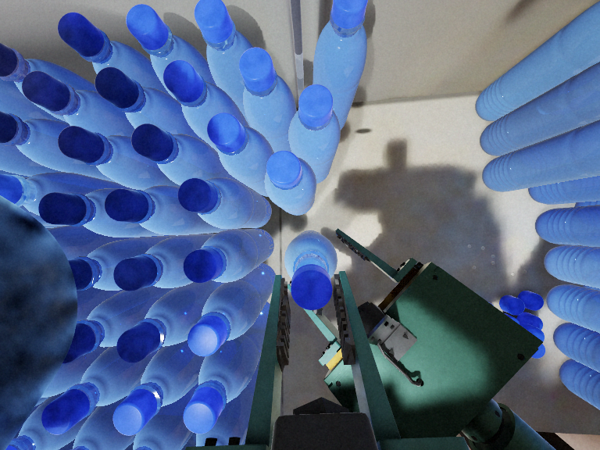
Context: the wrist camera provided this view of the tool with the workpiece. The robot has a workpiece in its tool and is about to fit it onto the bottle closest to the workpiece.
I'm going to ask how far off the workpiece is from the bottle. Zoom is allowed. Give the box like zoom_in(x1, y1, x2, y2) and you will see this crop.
zoom_in(260, 230, 360, 330)
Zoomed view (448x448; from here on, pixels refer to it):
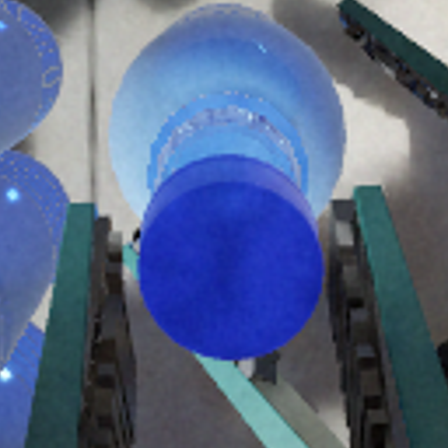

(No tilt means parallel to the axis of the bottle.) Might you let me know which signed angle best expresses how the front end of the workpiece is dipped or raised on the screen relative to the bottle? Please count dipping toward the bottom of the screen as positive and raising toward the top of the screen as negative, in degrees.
-7°

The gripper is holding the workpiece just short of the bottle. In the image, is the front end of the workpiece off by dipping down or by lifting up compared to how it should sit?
up

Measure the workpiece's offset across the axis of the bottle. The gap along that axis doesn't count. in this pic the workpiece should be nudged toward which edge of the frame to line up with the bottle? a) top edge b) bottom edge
a

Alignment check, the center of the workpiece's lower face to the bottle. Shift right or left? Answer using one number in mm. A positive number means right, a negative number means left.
0.0
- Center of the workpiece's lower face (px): (228,239)
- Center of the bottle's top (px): (228,191)
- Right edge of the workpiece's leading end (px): (317,240)
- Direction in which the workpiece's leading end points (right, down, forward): [0.03, -0.12, 0.99]

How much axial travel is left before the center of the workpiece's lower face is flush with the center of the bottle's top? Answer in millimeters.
Unclear when looking along the axis: about 0 to 14 mm. A look from the side would settle it.
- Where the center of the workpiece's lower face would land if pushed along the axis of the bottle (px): (228,222)
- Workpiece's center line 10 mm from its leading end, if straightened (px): (229,258)
